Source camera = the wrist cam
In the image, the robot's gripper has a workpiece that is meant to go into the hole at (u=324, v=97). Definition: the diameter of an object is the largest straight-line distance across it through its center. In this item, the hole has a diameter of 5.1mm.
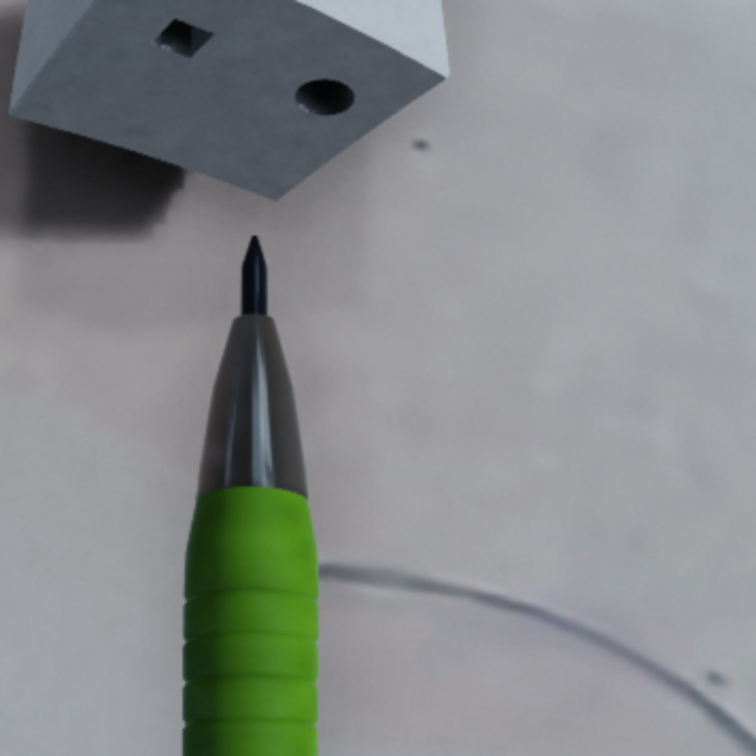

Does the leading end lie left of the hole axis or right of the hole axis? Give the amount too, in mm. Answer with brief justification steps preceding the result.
Leading end at [254, 237], hole at [324, 97]
Gap along the axis ≈ 18.4 mm
Pushed straight in, it lands at [256, 81]
Its miss has a component of 68.3 px left
Scale that way ≈ 12.11 px/mm
Offset = 68.3 / 12.11 = 5.6 mm
=> left, 5.6 mm

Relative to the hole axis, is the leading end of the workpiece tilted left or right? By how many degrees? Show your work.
Leading end at [254, 237]
30 mm back along its center line: [249, 594]
If it were straight, that would be at [252, 584]
The difference has a component of 4.6 px left
At about 14.37 px/mm, that's 4.6 / 14.37 = 0.3 mm
Its rear end leans asin(0.3 / 30) = 1° that way, so its leading end points right
=> right, 1°

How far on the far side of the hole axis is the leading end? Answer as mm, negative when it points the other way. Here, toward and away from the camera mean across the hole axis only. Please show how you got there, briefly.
Leading end at [254, 237], hole at [324, 97]
Gap along the axis ≈ 18.4 mm
Pushed straight in, it lands at [256, 81]
Its miss has a component of 16.7 px towards the camera
Scale that way ≈ 7.3 px/mm
Offset = 16.7 / 7.3 = 2.3 mm
=> -2.3

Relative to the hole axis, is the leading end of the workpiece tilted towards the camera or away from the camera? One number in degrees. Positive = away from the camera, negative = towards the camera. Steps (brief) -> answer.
Leading end at [254, 237]
30 mm back along its center line: [249, 594]
If it were straight, that would be at [252, 584]
The difference has a component of 11.8 px away from the camera
At about 4.18 px/mm, that's 11.8 / 4.18 = 2.8 mm
Its rear end leans asin(2.8 / 30) = 5° that way, so its leading end points towards the camera
=> -5
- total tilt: 5°
